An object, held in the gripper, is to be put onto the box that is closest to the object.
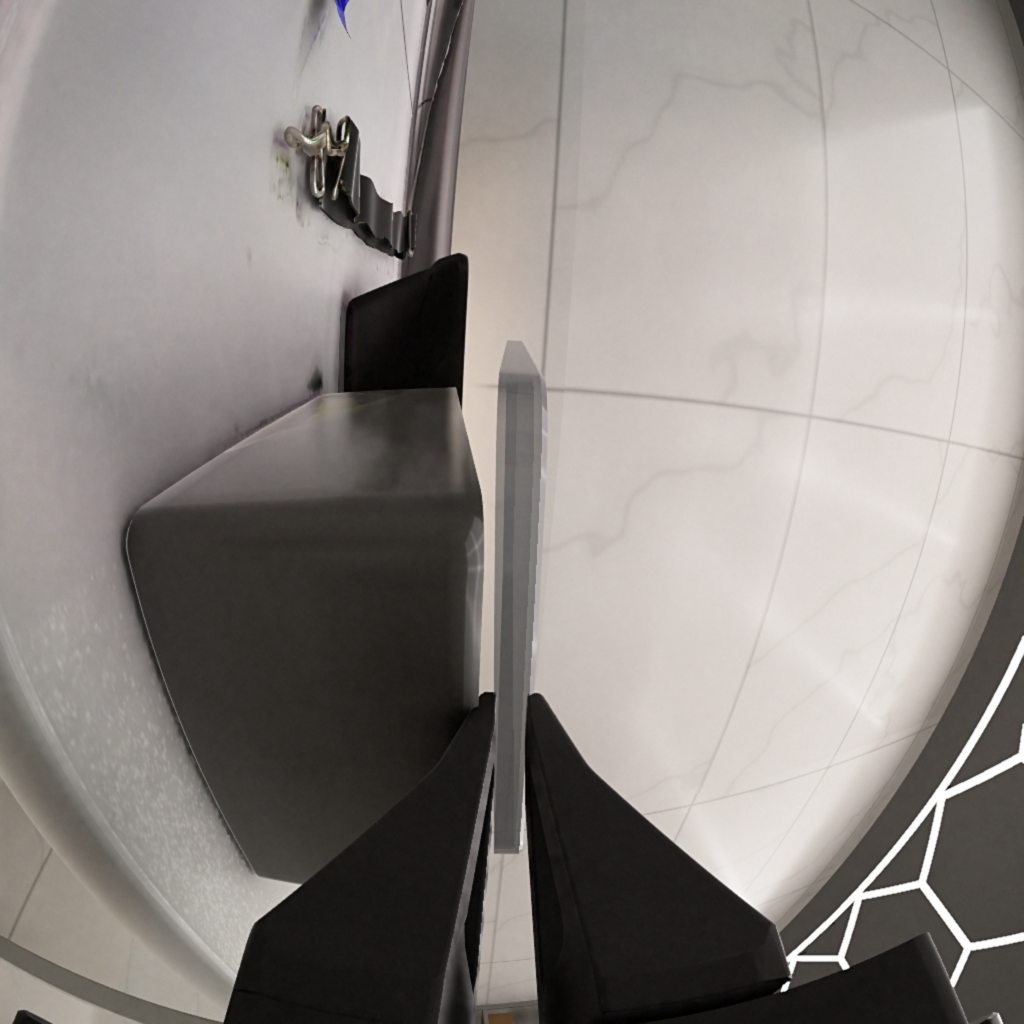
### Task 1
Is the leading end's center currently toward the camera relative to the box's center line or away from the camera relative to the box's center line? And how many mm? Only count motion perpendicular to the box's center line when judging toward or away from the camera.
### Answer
Can't tell exactly from this view: probably between 21.0 mm toward and 4.0 mm away. A closer look or another angle would help.

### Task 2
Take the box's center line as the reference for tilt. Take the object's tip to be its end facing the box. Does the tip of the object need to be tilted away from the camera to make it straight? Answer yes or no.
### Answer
no

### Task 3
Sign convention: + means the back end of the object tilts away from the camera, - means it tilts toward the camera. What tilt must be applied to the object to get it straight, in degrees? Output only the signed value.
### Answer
+8

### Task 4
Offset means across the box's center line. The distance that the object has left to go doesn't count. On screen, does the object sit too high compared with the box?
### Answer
Yes

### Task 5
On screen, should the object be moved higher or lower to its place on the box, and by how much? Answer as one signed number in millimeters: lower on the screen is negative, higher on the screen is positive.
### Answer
-22.3 mm

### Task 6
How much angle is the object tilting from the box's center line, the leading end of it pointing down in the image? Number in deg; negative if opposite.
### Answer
-1

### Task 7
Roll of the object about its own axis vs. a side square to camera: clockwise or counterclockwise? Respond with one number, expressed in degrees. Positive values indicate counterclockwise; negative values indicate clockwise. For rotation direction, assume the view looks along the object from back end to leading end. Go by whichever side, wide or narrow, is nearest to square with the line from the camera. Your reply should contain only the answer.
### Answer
24

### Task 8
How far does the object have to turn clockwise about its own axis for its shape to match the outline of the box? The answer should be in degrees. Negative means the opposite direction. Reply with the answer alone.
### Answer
1

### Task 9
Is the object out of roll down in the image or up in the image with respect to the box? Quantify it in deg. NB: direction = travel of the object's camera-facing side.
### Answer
1 degree down

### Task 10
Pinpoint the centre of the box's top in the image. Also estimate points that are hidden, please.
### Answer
(456, 589)

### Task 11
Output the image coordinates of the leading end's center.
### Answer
(501, 533)

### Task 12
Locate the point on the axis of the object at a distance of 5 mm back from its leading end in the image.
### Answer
(514, 533)

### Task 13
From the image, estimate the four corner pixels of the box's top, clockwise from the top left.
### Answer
(455, 384), (487, 511), (472, 912), (449, 609)

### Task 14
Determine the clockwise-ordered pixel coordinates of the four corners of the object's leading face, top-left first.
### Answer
(507, 339), (502, 571), (493, 869), (496, 380)

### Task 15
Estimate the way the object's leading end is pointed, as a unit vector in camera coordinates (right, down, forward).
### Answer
[-1.00, -0.02, -0.01]

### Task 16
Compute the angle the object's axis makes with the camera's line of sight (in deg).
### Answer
89

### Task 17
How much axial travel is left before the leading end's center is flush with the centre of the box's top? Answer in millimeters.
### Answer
17.5 mm

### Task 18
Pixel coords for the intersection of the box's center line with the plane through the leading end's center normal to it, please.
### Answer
(500, 589)

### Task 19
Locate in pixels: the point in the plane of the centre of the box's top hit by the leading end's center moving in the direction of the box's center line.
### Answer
(457, 533)
